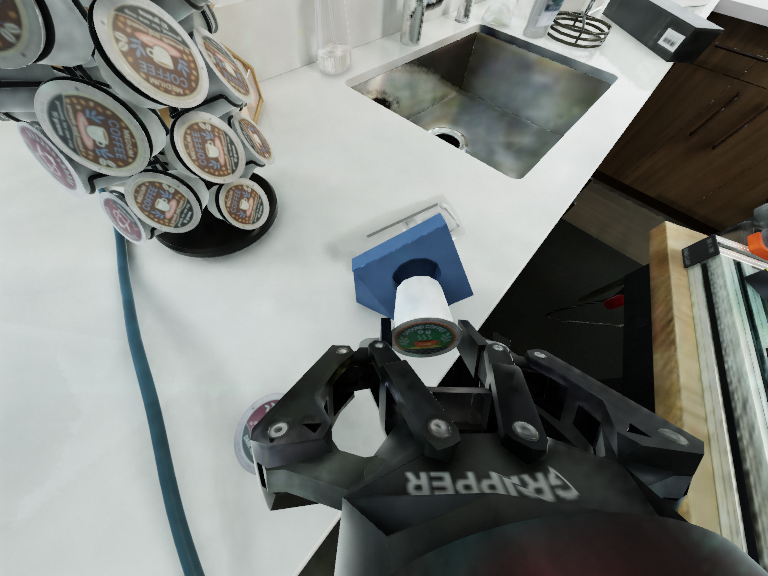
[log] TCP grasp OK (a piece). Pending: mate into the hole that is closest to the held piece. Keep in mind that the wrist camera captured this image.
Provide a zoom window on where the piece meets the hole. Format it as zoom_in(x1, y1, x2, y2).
zoom_in(350, 220, 480, 350)
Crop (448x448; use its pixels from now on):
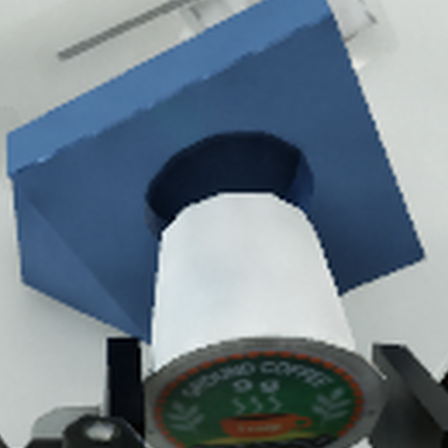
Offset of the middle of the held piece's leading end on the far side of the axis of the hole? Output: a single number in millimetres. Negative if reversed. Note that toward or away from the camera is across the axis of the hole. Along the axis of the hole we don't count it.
12
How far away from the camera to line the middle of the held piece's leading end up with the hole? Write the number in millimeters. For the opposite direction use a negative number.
-12
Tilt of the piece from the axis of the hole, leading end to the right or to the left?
right
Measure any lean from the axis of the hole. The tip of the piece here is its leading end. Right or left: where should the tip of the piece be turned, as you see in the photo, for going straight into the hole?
left
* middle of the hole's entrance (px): (229, 201)
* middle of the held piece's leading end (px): (236, 246)
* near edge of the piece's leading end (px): (219, 191)
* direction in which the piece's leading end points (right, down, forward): [0.01, -0.72, 0.70]
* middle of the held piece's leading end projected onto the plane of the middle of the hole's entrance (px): (233, 238)
